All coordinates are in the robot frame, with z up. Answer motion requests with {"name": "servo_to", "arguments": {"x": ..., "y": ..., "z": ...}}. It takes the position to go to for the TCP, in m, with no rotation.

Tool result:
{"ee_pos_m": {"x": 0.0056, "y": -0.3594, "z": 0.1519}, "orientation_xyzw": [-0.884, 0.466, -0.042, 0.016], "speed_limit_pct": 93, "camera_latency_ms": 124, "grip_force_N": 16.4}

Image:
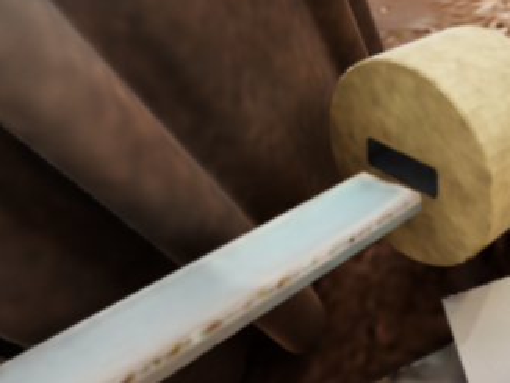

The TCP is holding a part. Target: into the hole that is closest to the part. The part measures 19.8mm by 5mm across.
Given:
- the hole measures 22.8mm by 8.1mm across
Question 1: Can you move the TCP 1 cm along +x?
{"name": "servo_to", "arguments": {"x": 0.0156, "y": -0.3594, "z": 0.1519}}
